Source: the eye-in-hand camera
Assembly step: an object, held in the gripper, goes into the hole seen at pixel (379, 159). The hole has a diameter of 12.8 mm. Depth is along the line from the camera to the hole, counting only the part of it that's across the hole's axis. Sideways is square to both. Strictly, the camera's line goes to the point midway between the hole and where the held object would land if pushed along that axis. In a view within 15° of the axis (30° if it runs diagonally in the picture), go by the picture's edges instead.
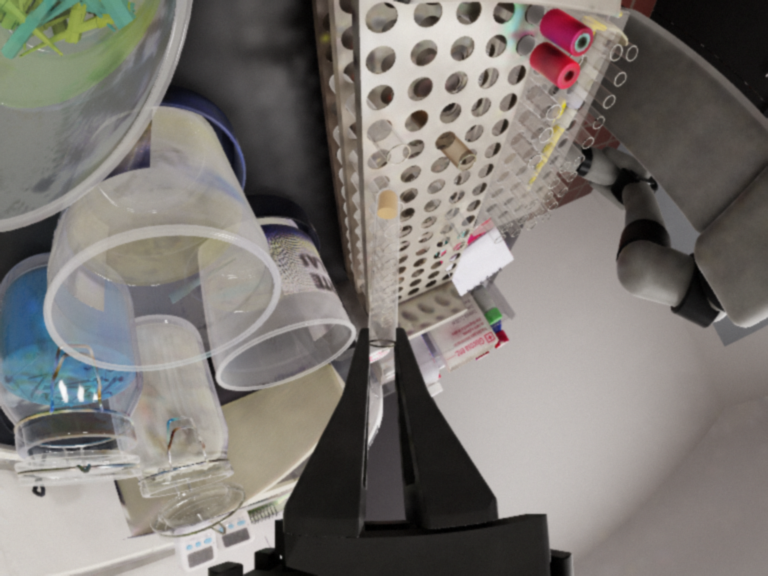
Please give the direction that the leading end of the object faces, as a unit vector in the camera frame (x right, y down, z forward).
[0.04, -0.92, 0.38]
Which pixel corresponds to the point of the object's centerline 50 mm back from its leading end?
(384, 285)
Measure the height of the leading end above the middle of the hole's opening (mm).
15.3 mm
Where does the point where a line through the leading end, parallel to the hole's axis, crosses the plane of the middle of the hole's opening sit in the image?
(374, 170)
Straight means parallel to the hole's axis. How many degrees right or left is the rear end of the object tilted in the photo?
27.0° left.
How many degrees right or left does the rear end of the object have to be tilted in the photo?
27.0° right.
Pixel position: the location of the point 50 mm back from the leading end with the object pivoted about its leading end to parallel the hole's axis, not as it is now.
(441, 272)
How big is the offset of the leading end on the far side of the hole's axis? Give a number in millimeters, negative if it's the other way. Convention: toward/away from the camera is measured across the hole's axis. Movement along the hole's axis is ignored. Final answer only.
+4.9
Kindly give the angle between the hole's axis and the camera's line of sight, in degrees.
48.7°
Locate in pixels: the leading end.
(388, 189)
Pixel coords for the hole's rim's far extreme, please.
(383, 166)
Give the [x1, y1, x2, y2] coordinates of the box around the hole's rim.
[367, 149, 390, 169]
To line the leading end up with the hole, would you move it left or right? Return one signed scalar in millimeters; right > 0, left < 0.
+4.8
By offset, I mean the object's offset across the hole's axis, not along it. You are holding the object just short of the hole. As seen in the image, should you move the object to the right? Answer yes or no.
Yes
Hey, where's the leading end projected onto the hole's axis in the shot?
(393, 179)
